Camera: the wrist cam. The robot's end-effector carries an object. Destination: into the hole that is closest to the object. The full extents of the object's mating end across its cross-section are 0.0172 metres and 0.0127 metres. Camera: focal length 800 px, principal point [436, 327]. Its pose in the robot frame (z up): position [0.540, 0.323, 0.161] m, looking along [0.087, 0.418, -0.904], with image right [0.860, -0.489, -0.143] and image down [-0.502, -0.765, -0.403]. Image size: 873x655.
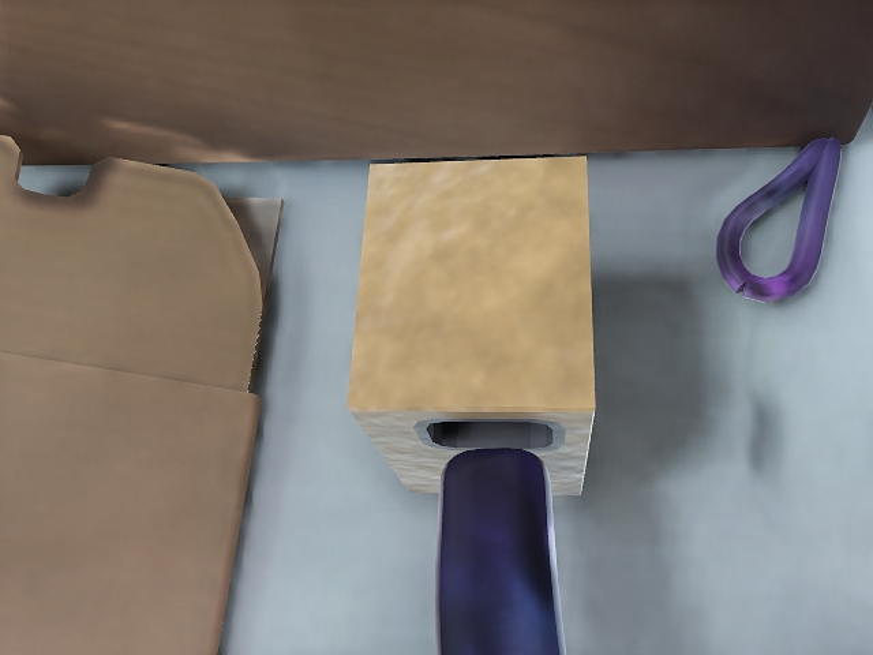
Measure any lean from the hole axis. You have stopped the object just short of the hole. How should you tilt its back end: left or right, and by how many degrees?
Left, 3.2°

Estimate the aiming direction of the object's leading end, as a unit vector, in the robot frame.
[0.47, 0.87, -0.12]

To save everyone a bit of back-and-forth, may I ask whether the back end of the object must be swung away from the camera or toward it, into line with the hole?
Away

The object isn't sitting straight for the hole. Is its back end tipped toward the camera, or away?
Toward

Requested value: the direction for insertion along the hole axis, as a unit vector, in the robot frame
[0.53, 0.85, 0.00]

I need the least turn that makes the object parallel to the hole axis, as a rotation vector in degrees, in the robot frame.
[6, -4, -4]

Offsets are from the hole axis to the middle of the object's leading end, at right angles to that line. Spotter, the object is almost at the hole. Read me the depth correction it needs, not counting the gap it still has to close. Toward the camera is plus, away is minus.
+3.3 mm

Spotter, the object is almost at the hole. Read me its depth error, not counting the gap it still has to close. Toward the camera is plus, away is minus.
-3.3 mm

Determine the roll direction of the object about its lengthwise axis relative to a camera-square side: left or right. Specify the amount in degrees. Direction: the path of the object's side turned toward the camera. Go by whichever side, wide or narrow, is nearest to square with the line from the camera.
Left, 1.7 degrees
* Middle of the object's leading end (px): [493, 455]
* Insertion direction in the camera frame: [0.05, -0.92, 0.40]
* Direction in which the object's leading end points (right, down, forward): [0.00, -0.86, 0.52]
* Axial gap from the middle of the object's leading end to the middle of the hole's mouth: 2.3 mm
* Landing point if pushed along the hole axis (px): [494, 441]
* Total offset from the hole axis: 3.4 mm
